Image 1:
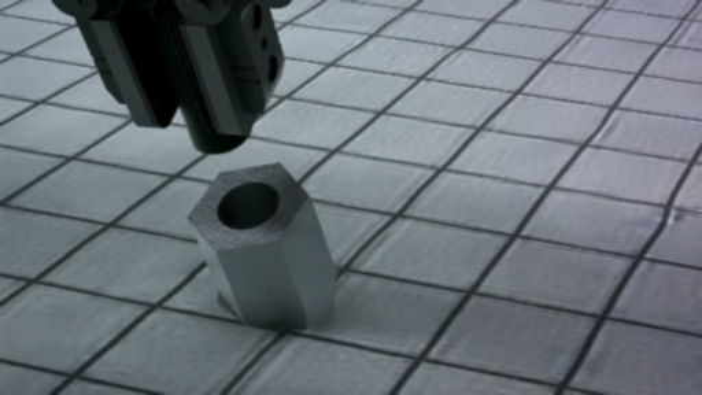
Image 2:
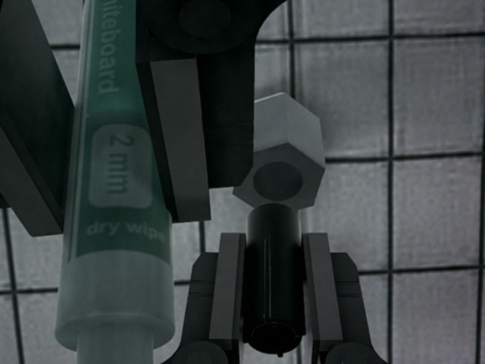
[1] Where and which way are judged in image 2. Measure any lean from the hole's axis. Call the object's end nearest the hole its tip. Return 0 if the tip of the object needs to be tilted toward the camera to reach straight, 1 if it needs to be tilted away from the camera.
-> 0

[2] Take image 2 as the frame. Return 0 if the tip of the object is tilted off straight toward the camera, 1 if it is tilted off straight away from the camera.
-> 1

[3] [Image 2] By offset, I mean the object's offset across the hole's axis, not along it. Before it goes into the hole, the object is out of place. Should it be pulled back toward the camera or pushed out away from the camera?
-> Pushed out

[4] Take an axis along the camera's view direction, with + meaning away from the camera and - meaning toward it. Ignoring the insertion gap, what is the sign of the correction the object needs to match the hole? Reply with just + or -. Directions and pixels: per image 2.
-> +

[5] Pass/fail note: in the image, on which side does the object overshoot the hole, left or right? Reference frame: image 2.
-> Left

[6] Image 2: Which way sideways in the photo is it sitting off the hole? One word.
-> left
